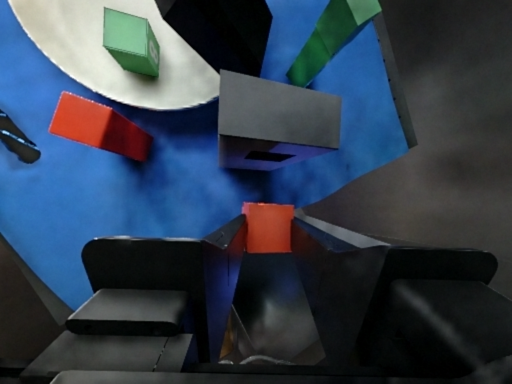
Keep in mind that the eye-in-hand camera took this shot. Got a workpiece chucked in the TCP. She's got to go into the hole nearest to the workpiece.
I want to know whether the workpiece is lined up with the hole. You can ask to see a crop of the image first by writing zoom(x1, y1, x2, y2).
zoom(190, 130, 340, 280)
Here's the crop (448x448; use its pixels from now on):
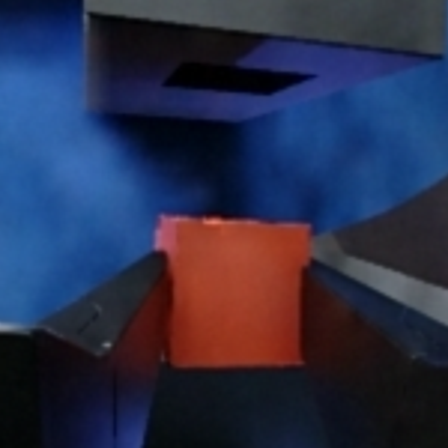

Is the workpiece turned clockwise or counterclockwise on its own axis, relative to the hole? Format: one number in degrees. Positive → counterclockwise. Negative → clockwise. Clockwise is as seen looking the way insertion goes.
1.2

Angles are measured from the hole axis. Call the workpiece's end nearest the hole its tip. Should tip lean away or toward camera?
toward

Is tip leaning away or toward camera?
away

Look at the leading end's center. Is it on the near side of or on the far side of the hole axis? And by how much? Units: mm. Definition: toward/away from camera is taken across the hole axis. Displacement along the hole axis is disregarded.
Can't tell exactly from this view: probably between 8.0 mm to the near side and 7.0 mm to the far side. I'd look again from closer, or from another side.

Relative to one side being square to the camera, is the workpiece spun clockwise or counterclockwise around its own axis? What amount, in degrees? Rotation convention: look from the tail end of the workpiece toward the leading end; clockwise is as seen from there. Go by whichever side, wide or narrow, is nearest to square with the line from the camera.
Clockwise, 17.2°

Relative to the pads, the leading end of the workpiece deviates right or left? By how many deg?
Right, 1.1°

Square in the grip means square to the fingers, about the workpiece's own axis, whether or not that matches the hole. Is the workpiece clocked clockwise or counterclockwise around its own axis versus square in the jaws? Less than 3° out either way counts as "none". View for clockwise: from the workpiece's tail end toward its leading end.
Clockwise

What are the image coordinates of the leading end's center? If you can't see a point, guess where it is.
(228, 220)

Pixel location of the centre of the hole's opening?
(232, 81)

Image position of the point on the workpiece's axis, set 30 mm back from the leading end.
(221, 345)

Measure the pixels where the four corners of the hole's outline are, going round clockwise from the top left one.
(183, 61), (320, 75), (268, 95), (160, 86)

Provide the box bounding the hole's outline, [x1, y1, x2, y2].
[160, 61, 320, 95]

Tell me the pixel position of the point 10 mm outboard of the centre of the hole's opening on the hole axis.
(231, 122)

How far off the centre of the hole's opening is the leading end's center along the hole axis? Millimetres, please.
33.6 mm

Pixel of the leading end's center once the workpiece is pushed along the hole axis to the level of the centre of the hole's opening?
(233, 81)

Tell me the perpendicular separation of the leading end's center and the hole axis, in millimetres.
0.2 mm
